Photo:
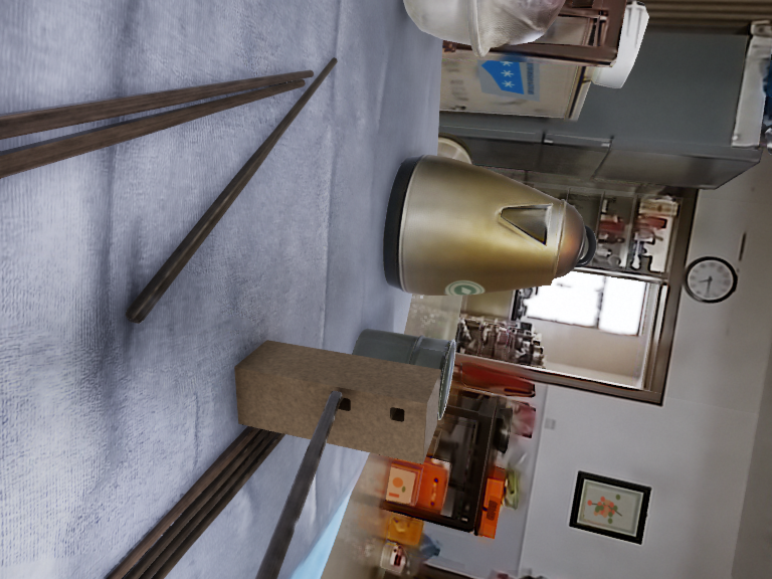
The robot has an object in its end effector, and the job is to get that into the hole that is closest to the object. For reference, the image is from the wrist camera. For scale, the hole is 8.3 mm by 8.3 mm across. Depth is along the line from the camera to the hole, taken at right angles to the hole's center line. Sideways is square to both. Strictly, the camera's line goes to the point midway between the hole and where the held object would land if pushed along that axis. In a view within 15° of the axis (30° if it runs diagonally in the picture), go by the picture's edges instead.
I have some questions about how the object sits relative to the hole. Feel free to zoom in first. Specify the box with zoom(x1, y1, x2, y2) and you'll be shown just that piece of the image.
zoom(270, 340, 380, 450)
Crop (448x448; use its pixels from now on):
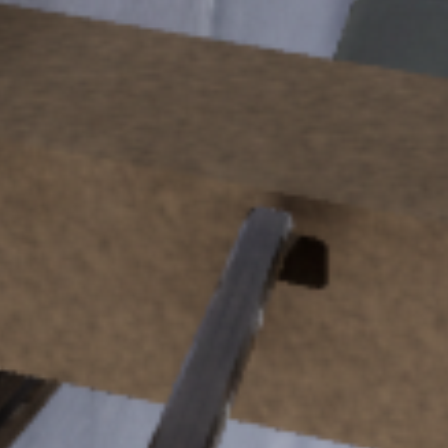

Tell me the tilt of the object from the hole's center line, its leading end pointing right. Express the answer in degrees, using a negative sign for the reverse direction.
-5

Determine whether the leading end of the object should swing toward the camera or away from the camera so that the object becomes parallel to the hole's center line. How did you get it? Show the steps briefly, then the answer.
Leading end at [269, 226]
50 mm back along its center line: [217, 360]
If it were straight, that would be at [109, 441]
The difference has a component of 110.8 px toward the camera
At about 6.68 px/mm, that's 110.8 / 6.68 = 16.6 mm
Its back end leans asin(16.6 / 50) = 19° that way, so its leading end points away from the camera
Final answer: Toward

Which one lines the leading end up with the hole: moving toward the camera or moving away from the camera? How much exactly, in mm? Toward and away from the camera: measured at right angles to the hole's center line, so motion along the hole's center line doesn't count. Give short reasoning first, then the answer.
Leading end at [269, 226], hole at [299, 260]
Gap along the axis ≈ 5.2 mm
Pushed straight in, it lands at [283, 207]
Its miss has a component of 33.0 px toward the camera
Scale that way ≈ 5.78 px/mm
Offset = 33.0 / 5.78 = 5.7 mm
Final answer: Away, 5.7 mm
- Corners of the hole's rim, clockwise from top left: [272, 229], [328, 240], [327, 291], [272, 280]
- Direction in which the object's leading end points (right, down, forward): [0.02, -0.10, 0.99]
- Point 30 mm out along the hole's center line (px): [215, 381]
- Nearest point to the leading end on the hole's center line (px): [286, 279]
